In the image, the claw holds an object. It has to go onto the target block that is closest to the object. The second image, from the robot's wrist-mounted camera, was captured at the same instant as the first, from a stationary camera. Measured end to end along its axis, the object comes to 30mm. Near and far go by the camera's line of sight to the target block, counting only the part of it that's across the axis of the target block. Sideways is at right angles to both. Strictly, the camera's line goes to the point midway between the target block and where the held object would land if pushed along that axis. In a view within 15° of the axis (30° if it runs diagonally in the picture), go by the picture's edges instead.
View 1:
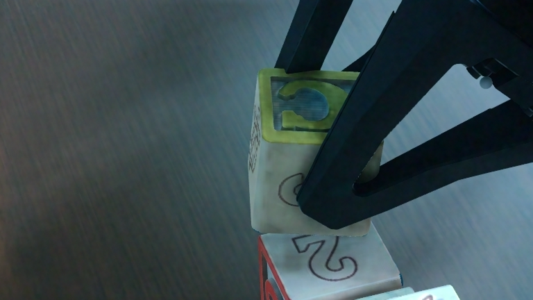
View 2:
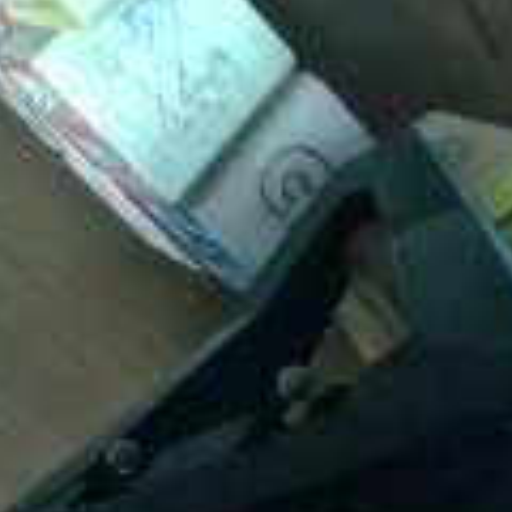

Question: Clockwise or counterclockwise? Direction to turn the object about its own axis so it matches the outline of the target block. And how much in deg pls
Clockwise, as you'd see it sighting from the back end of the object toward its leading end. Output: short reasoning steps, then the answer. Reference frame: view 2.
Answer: Across its leading end, its midline runs from [325, 296] to [478, 183]
Matched to the target block, that would run from [339, 313] to [467, 166]
So it's rolled about 14° clockwise
Final answer: 14° counterclockwise
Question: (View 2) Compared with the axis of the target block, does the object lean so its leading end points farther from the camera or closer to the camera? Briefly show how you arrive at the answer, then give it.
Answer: Leading end at [404, 239]
10 mm back along its center line: [438, 256]
If it were straight, that would be at [445, 252]
The difference has a component of 5.5 px closer to the camera
At about 5.34 px/mm, that's 5.5 / 5.34 = 1.0 mm
Its back end leans asin(1.0 / 10) = 6° that way, so its leading end points farther from the camera
Final answer: farther
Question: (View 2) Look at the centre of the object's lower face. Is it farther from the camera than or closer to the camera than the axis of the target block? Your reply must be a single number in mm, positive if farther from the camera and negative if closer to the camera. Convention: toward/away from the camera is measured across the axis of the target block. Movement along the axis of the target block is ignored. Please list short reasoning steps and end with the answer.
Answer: View 2: leading end at [404, 239], target block at [313, 205]
View 1: leading end at [307, 197], target block at [329, 254]
Let g be the gap along the axis, d the offset away from view 2's camera, and s the offset downward in view 2
s ≈ 0.5 mm
In view 2 it looks 14.5 mm out along the axis: 0.54 g + 0.84 d = 14.5
In view 1 it looks 14.7 mm out along the axis: 0.76 g + 0.49 d + 0.42 s = 14.7
Solving: g = 13.6 mm, d = 8.5 mm
Final answer: 8.5
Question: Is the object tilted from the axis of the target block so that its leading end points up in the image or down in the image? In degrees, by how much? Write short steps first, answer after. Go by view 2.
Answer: Leading end at [404, 239]
10 mm back along its center line: [438, 256]
If it were straight, that would be at [445, 252]
The difference has a component of 5.5 px down in the image
At about 6.95 px/mm, that's 5.5 / 6.95 = 0.8 mm
Its back end leans asin(0.8 / 10) = 5° that way, so its leading end points up in the image
Final answer: 5° up
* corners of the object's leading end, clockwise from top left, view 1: [247, 158], [360, 163], [369, 238], [251, 233]
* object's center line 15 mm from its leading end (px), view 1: [313, 152]
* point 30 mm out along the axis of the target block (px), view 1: [327, 162]
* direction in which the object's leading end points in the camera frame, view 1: [-0.09, 0.78, 0.62]
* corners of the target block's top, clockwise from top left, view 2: [317, 72], [421, 190], [311, 332], [190, 220]
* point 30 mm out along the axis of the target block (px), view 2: [430, 244]
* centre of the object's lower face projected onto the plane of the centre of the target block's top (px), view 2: [355, 222]
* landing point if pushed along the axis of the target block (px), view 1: [308, 237]
